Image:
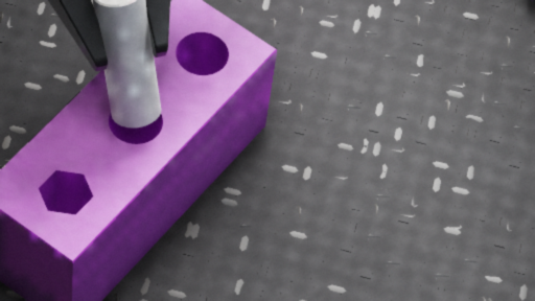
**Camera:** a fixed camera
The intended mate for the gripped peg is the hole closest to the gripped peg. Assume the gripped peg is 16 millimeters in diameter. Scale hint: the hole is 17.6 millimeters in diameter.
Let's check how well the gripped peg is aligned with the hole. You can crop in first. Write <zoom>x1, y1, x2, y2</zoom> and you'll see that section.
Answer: <zoom>0, 0, 250, 250</zoom>
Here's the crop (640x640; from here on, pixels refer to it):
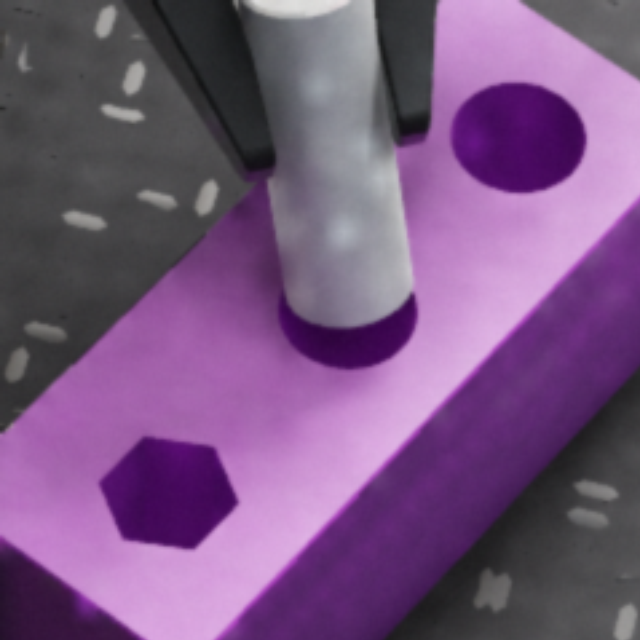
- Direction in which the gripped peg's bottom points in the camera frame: [0.08, 0.76, 0.65]
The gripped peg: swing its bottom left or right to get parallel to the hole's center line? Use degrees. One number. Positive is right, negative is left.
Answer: -10
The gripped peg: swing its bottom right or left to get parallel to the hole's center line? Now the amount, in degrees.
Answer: 10 degrees left
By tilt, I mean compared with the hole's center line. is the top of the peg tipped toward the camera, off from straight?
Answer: no
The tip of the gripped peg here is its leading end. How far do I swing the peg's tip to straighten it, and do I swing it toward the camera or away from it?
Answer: 16°, away from the camera
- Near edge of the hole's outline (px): (344, 369)
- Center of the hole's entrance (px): (347, 310)
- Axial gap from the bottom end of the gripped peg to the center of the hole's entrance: 4.6 mm
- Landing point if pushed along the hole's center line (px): (348, 309)
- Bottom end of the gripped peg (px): (349, 289)
